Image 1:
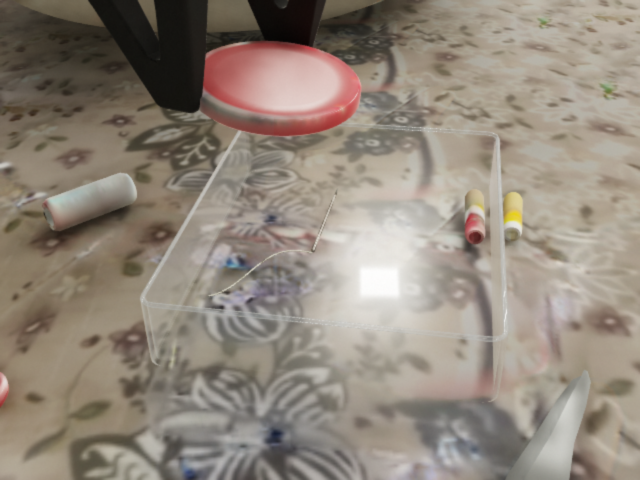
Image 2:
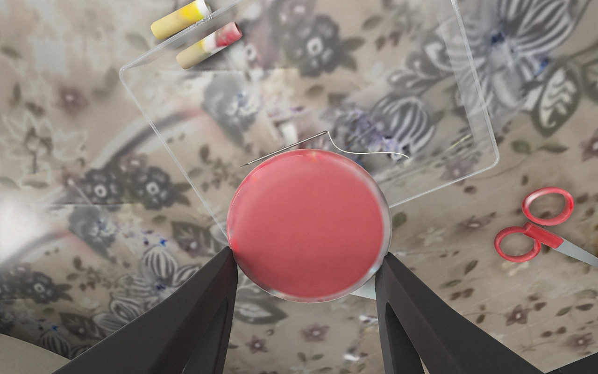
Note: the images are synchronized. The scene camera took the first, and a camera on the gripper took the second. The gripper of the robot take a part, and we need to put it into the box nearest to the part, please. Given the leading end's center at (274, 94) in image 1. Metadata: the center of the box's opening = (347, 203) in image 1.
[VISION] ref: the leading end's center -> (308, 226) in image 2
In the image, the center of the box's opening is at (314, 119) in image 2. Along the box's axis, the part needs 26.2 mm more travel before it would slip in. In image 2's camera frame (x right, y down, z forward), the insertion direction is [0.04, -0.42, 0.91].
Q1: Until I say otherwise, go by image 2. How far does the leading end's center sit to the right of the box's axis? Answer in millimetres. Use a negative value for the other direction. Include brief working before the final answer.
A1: Leading end at (308, 226), box at (314, 119)
Gap along the axis ≈ 26.2 mm
Pushed straight in, it lands at (309, 188)
Its miss has a component of 3.1 px left
Scale that way ≈ 2.85 px/mm
Offset = 3.1 / 2.85 = 1.1 mm
Answer: -1.1
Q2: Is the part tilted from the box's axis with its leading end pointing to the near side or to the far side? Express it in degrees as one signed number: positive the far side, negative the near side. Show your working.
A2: If it were straight, the part would be seen about 31° from end-on
It's seen about 24° from end-on
Its back end leans 31 - 24 = 7° to the near side, so its leading end points to the far side
Answer: +7
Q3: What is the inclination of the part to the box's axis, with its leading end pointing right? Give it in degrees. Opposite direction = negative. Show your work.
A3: Leading end at (308, 226)
10 mm back along its center line: (308, 241)
If it were straight, that would be at (308, 245)
The difference has a component of 0.1 px right
At about 3.66 px/mm, that's 0.1 / 3.66 = 0.0 mm
Its back end leans asin(0.0 / 10) = 0° that way
Answer: 0
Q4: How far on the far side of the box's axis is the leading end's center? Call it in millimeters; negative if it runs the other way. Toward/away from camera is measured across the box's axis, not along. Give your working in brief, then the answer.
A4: Image 2: leading end at (308, 226), box at (314, 119)
Image 1: leading end at (274, 94), box at (347, 203)
Let g be the gap along the axis, d the offset away from image 2's camera, and s the offset to the right in image 2
s ≈ -1.1 mm
In image 2 it looks 31.3 mm out along the axis: 0.25 g + 0.97 d + 0.02 s = 31.3
In image 1 it looks 30.4 mm out along the axis: 0.86 g + 0.29 d - 0.43 s = 30.4
Solving: g = 26.2 mm, d = 25.5 mm
Answer: +25.5
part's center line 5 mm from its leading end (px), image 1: (275, 77)
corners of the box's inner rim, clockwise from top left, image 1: (247, 118), (496, 133), (505, 339), (139, 302)
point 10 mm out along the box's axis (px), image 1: (347, 172)
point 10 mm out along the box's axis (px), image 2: (314, 127)
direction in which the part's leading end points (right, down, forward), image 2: [0.04, -0.30, 0.95]
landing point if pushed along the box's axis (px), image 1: (278, 176)
